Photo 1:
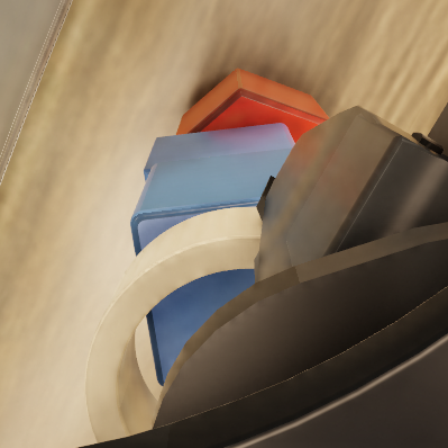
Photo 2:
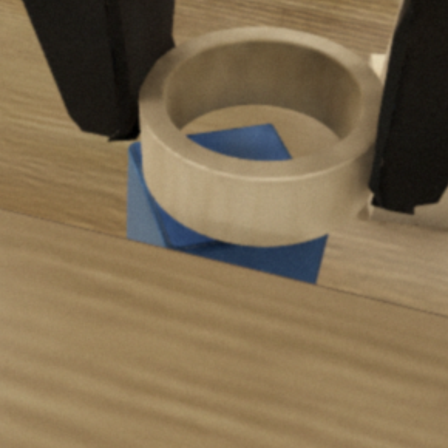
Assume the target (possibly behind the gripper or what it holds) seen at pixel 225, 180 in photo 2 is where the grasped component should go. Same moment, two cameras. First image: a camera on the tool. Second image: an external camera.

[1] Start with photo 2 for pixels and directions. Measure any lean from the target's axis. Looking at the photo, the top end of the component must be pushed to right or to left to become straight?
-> right
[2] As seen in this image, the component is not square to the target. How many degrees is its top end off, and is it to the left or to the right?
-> 4 degrees, to the left
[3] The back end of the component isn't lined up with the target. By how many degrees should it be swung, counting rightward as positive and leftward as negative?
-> +4°
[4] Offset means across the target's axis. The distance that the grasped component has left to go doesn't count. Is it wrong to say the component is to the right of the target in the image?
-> No
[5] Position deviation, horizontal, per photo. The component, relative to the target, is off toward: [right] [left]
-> Right
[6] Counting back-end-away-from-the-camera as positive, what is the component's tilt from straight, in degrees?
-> -2 degrees
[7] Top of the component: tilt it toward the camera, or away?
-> Away
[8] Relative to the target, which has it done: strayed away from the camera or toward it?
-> away
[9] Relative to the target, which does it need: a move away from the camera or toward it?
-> toward
